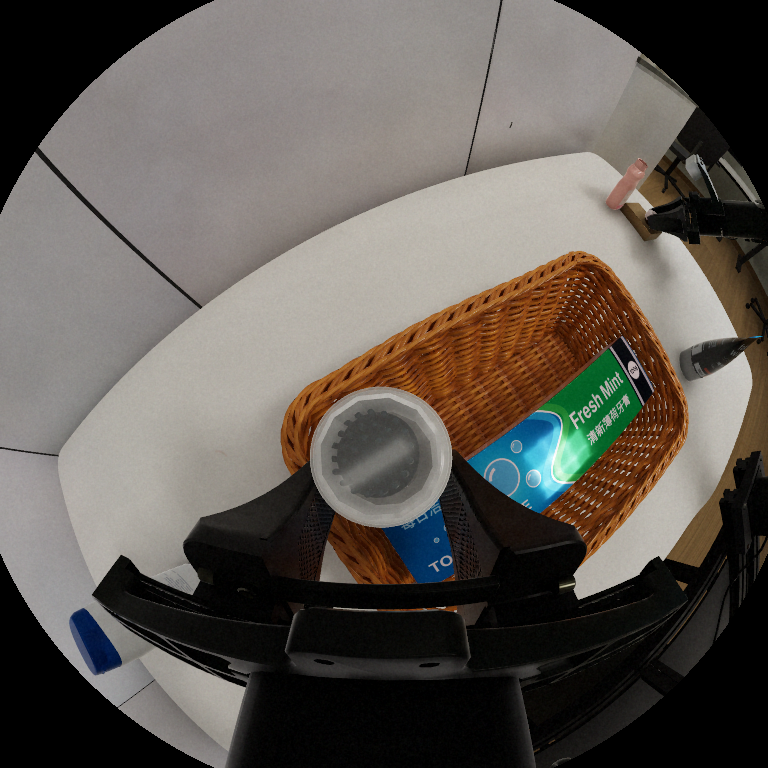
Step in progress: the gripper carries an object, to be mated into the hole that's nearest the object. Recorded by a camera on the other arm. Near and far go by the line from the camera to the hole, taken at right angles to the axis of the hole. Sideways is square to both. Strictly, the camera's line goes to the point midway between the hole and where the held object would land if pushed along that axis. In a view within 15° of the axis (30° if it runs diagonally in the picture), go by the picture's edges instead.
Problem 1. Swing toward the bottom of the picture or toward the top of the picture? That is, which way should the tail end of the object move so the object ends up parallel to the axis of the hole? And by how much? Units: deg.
1 deg down

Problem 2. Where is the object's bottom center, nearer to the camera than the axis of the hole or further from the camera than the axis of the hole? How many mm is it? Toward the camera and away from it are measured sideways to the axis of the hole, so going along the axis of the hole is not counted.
Hard to tell from this view: probably between 25 mm nearer and 3 mm nearer. A closer look or another angle would help.

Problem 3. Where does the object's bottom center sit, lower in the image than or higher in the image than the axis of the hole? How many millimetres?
4 mm higher

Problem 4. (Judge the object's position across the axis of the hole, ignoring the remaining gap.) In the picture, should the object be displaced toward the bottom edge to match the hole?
Yes

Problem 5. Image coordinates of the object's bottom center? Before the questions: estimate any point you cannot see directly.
(650, 220)

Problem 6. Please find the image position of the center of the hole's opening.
(650, 223)

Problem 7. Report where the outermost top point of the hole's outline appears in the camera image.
(644, 218)

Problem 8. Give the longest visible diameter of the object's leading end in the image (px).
15

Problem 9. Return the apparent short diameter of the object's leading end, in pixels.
5

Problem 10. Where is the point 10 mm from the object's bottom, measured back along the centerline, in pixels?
(653, 216)

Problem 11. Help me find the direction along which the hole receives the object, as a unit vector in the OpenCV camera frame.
[0.03, 0.23, 0.97]

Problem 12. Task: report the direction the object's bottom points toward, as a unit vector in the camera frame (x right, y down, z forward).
[0.04, 0.24, 0.97]

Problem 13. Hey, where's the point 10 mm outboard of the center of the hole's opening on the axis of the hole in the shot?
(653, 220)

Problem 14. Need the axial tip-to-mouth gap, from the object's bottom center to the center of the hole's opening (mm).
10

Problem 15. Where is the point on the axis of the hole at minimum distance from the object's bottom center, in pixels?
(653, 220)

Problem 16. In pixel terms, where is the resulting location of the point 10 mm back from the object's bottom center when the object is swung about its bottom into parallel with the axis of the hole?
(653, 216)

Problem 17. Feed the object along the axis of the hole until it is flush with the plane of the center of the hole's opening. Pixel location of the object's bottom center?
(647, 223)
